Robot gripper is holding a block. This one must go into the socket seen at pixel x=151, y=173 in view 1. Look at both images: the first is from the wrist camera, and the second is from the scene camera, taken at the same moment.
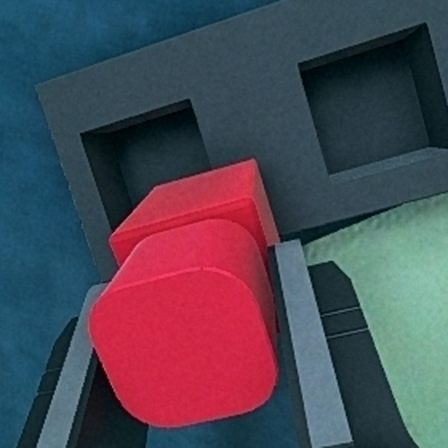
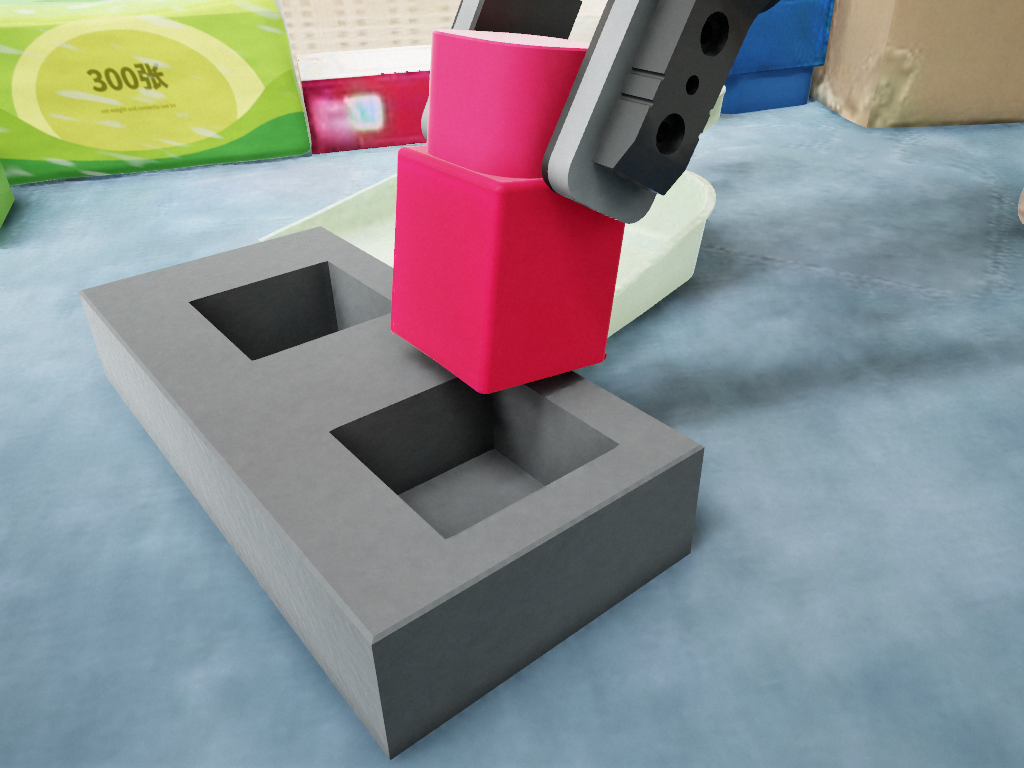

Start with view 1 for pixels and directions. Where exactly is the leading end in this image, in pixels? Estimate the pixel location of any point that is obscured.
[219, 221]
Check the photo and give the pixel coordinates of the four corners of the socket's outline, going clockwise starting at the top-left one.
[79, 133], [190, 97], [225, 214], [116, 244]
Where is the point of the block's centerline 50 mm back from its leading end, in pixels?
[191, 323]
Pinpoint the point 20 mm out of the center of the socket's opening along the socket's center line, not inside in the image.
[127, 182]
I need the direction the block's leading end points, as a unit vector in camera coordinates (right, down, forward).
[0.05, -0.26, 0.97]
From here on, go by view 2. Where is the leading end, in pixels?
[497, 347]
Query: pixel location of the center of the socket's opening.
[471, 438]
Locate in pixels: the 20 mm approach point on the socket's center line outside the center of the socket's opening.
[466, 339]
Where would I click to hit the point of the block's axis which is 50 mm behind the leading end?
[521, 87]
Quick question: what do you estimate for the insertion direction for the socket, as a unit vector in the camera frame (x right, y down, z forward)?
[0.02, 0.85, 0.53]
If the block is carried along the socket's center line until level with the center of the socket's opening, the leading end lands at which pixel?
[497, 364]
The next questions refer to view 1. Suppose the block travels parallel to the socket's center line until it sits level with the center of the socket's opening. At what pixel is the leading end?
[221, 218]
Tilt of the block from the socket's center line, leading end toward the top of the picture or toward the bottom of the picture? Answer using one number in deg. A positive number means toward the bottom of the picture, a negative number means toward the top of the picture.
-8.0
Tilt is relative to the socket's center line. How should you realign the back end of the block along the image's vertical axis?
Tilt it up
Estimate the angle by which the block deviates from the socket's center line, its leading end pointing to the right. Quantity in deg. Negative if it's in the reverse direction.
-2.9
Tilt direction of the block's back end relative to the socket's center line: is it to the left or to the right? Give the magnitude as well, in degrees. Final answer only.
Right, 2.9°
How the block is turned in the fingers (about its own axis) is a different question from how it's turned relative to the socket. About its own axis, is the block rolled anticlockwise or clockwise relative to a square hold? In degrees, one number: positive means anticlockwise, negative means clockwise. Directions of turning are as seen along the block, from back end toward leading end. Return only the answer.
1.4
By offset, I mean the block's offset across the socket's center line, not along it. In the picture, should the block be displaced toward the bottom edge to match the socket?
No
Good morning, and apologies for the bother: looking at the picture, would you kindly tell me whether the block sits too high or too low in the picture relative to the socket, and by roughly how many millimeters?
Too low, by 14 mm
